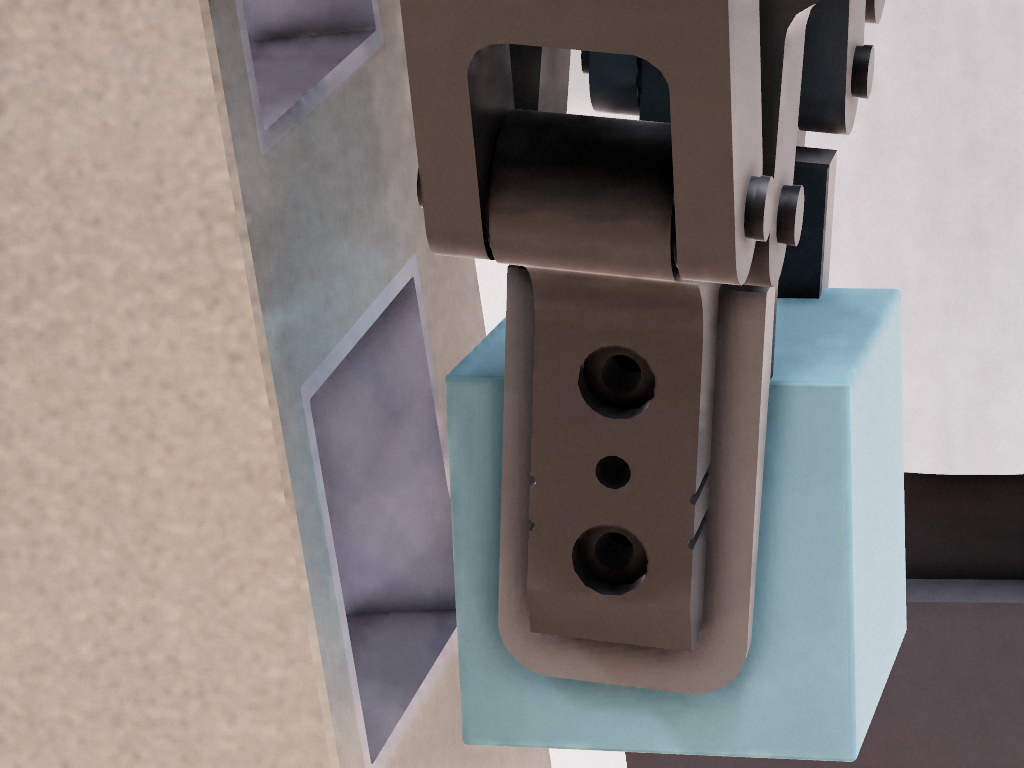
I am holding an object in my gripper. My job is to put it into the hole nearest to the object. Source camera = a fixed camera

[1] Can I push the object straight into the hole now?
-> Not yet. Swing the object's rear end 5° toward the top of the picture, pivoting on its leading end. Twist it 4° anticlockwise, as seen from its rear end. Then guide it straight in.
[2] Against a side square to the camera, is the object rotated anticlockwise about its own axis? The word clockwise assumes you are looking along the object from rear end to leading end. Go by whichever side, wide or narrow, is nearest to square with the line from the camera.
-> yes
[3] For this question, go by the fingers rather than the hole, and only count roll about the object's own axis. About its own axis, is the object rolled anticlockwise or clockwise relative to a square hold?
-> clockwise
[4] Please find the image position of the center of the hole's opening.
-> (393, 511)
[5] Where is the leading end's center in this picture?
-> (499, 505)
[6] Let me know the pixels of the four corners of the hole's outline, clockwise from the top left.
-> (414, 274), (467, 609), (371, 766), (309, 399)
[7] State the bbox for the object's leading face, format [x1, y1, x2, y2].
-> [442, 283, 548, 746]
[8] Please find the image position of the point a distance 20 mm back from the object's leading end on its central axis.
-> (711, 511)
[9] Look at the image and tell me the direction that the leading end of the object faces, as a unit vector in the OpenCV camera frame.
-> [-0.97, -0.02, 0.23]
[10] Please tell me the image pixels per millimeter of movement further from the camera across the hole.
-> 3.1
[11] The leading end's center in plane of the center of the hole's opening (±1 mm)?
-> no
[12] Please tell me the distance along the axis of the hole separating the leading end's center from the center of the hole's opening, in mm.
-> 10.2 mm
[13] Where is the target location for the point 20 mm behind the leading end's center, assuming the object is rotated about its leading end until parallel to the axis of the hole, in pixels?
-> (710, 494)
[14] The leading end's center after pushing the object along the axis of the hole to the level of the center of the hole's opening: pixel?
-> (394, 511)
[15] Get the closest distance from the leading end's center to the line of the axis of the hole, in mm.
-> 0.2 mm
